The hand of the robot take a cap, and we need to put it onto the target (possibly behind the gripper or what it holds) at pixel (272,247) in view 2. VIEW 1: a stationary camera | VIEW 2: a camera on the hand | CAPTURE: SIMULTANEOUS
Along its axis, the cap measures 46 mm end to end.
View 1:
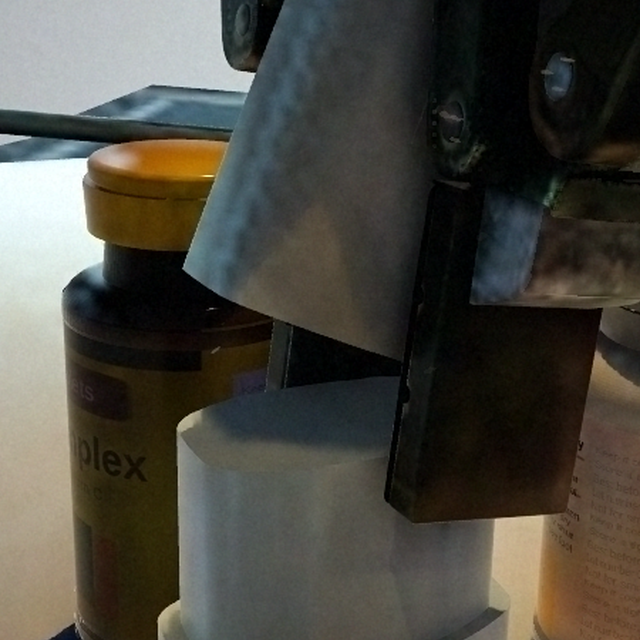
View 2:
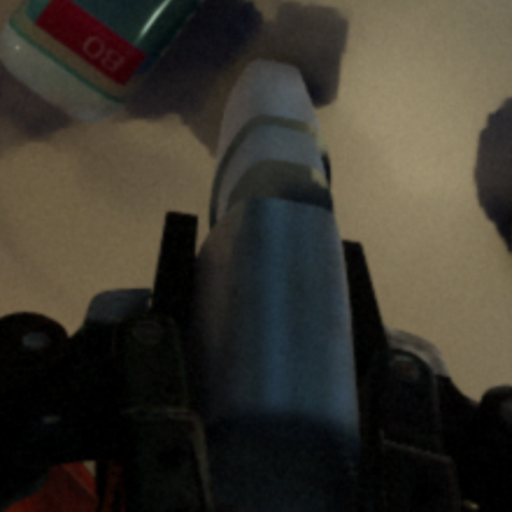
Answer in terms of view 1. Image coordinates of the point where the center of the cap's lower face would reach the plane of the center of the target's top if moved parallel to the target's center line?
[364, 420]
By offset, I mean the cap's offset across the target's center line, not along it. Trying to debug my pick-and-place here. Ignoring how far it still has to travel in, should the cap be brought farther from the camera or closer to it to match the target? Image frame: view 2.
Closer
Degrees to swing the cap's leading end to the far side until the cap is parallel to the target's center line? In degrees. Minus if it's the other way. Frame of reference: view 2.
22
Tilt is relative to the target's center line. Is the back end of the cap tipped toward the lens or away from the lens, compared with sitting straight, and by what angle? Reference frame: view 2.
Away from the lens, 22°
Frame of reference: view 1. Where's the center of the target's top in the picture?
[344, 418]
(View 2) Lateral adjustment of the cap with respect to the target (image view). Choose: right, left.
Right
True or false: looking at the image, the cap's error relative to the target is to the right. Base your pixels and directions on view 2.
False
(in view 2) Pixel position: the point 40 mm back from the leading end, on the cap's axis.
[262, 473]
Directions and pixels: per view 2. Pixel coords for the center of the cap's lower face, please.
[265, 278]
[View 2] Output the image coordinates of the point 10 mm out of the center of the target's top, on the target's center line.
[274, 267]
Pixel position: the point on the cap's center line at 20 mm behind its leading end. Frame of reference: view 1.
[425, 180]
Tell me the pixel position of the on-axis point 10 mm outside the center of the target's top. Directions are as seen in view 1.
[346, 342]
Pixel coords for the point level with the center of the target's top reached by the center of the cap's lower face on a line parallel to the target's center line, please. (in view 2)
[263, 253]
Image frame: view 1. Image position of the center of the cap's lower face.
[366, 333]
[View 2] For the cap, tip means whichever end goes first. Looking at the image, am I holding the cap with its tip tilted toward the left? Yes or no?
No
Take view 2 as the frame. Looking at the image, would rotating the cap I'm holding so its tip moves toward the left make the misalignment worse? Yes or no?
No
